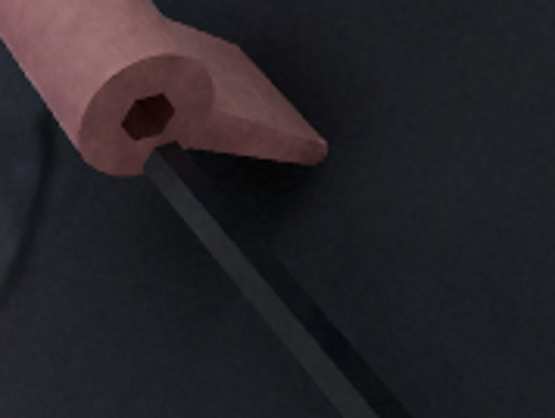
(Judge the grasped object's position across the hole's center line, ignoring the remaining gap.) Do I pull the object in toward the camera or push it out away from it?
Pull it in toward the camera, 2.4 mm.
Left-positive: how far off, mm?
1.5 mm
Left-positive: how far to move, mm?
-1.5 mm
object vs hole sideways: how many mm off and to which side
1.5 mm, left
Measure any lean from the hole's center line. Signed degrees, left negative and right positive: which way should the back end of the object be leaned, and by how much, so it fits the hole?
-2.3°
